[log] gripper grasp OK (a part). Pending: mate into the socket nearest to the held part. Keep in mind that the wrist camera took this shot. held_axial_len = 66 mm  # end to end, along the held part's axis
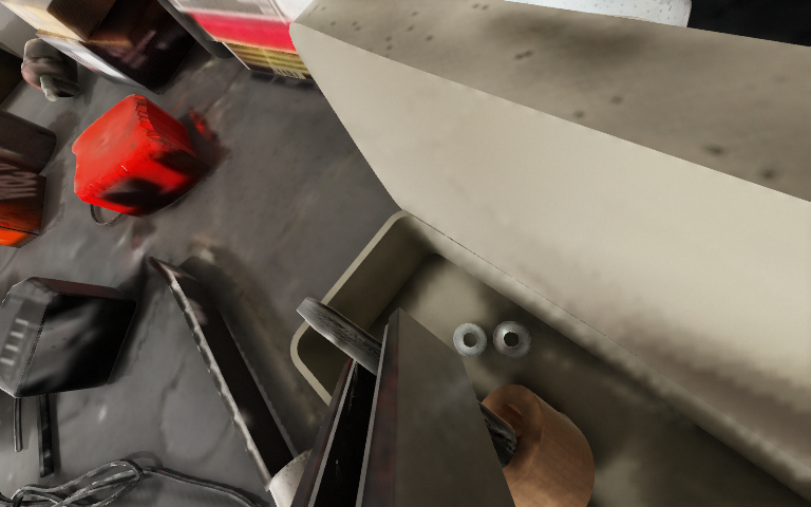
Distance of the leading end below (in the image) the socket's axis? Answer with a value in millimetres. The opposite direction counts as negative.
3.7

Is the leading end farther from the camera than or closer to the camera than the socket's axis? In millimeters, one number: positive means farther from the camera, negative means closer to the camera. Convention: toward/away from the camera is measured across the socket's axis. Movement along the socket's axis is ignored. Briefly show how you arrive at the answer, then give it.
Leading end at [497, 446], socket at [499, 431]
Gap along the axis ≈ 2.3 mm
Pushed straight in, it lands at [504, 451]
Its miss has a component of 12.6 px closer to the camera
Scale that way ≈ 2.6 px/mm
Offset = 12.6 / 2.6 = 4.8 mm
=> -4.8

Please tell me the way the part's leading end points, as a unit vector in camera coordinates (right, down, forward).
[0.77, 0.62, 0.12]

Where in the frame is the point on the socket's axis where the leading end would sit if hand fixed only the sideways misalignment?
[494, 426]
